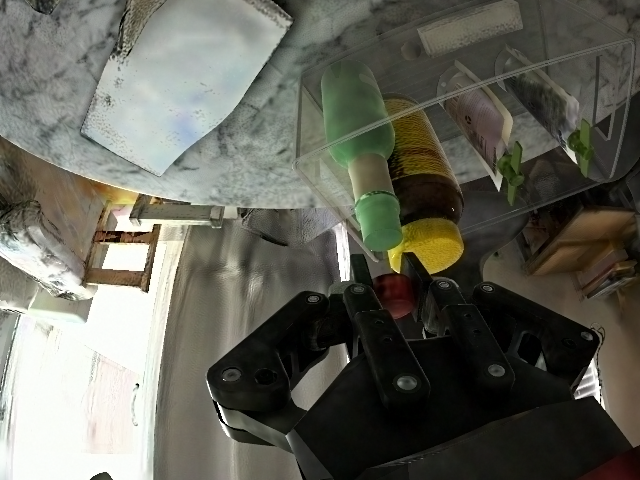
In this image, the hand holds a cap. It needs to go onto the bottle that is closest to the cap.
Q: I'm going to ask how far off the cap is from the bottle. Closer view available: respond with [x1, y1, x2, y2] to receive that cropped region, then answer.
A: [320, 200, 440, 320]
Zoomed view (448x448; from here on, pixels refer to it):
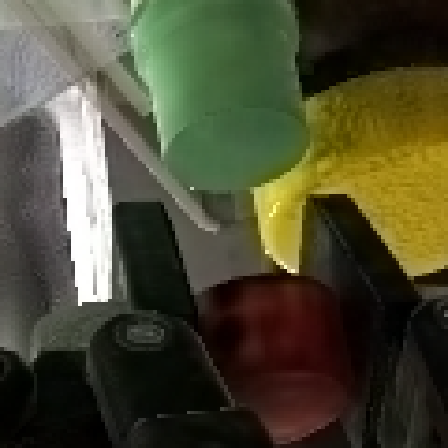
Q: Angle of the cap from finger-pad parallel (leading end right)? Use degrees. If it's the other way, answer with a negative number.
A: -1
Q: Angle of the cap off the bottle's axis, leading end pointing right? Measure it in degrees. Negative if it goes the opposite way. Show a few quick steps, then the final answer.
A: Leading end at (250, 322)
10 mm back along its center line: (262, 388)
If it were straight, that would be at (261, 391)
The difference has a component of 1.4 px right
At about 7.79 px/mm, that's 1.4 / 7.79 = 0.2 mm
Its tail end leans asin(0.2 / 10) = 1° that way, so its leading end points left
Answer: -1
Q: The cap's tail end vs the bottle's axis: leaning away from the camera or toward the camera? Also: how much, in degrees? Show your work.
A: If it were straight, the cap would be seen about 65° from end-on
It's seen about 60° from end-on
Its tail end leans 65 - 60 = 5° toward the camera, so its leading end points away from the camera
Answer: 5 degrees toward
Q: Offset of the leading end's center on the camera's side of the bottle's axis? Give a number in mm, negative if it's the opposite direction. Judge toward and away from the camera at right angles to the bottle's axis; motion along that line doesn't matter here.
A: -0.3
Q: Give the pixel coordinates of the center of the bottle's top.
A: (237, 152)
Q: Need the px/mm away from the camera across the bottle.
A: 3.8
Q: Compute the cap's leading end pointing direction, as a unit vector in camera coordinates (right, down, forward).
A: [-0.04, -0.76, 0.64]
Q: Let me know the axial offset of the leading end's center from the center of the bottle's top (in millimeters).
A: 26.6
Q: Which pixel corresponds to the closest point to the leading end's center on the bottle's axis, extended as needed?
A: (267, 318)
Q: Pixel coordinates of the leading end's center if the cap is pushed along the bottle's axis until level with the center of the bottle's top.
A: (222, 156)
